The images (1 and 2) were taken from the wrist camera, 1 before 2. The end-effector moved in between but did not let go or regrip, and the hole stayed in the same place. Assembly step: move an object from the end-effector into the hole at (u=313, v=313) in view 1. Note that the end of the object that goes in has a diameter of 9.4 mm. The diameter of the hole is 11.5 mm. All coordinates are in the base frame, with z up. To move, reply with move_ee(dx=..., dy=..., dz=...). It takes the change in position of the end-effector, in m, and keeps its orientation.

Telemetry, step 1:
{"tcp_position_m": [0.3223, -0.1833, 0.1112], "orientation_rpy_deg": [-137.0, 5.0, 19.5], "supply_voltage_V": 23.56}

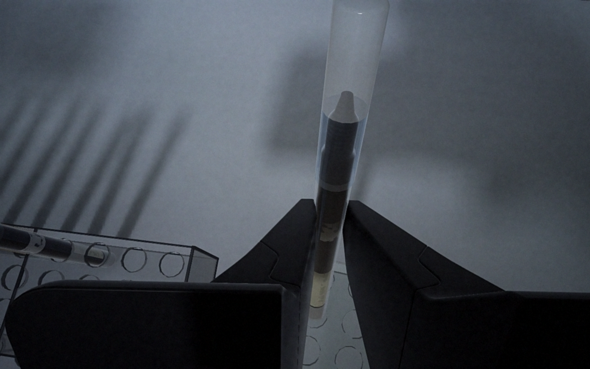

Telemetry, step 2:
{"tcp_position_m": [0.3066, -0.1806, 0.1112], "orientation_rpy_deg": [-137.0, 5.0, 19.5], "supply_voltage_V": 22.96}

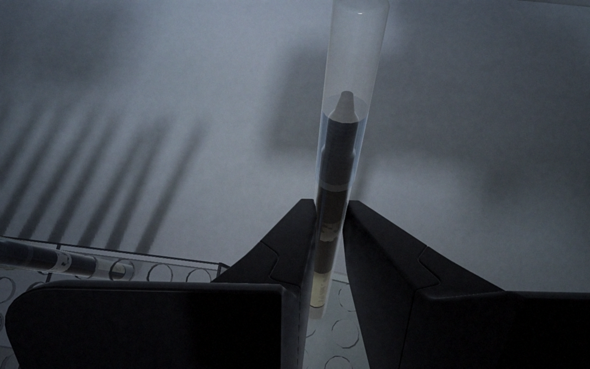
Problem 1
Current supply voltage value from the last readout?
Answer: 22.96 V
